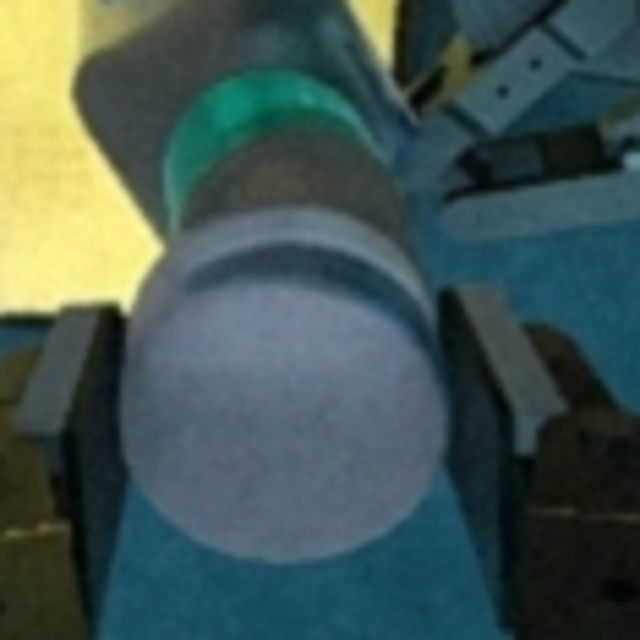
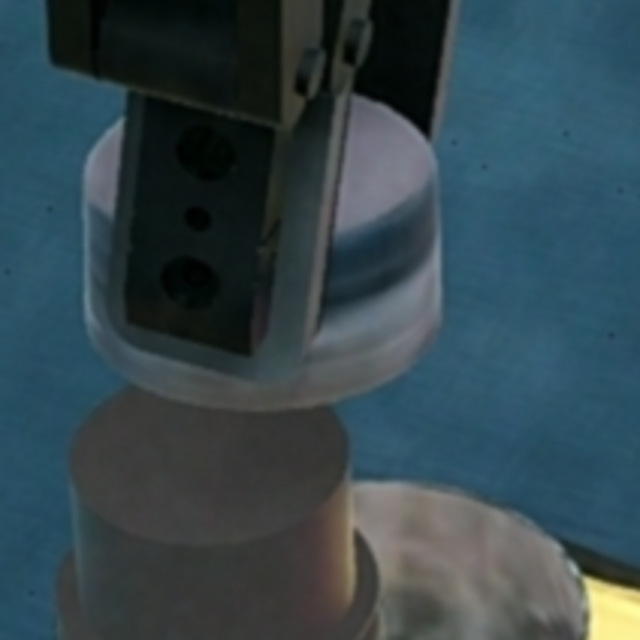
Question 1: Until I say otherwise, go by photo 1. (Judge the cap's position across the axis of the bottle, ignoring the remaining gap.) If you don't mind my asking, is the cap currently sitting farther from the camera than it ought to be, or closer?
closer
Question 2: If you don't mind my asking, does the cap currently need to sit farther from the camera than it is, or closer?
farther
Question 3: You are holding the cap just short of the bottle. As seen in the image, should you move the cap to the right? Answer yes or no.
Yes
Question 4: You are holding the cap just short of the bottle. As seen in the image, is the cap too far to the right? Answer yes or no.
No
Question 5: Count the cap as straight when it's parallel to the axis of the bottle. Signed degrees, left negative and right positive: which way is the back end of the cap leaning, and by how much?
-6.2°
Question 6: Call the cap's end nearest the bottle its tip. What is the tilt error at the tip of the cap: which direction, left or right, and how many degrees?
Right, 6.2°
